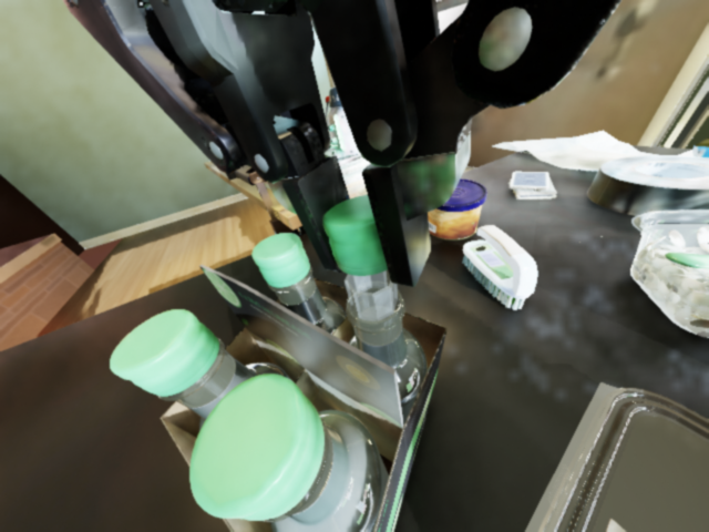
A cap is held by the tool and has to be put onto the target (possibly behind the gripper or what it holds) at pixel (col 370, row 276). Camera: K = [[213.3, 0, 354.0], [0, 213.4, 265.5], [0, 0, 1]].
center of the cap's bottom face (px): (370, 254)
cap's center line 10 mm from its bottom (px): (364, 230)
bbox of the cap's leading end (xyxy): [337, 237, 404, 276]
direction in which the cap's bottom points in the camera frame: [0.24, 0.79, 0.56]
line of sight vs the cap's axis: 58°
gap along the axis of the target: 8.8 mm
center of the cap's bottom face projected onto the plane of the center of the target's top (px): (372, 272)
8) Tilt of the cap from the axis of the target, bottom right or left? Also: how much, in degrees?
4° right
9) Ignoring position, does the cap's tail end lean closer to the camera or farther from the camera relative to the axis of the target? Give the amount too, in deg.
4° farther
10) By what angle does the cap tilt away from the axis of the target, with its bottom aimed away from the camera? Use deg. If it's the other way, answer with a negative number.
-4
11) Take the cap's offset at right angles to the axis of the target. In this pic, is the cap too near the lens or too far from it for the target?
Too far
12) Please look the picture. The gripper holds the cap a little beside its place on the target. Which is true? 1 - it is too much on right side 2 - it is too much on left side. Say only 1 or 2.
1
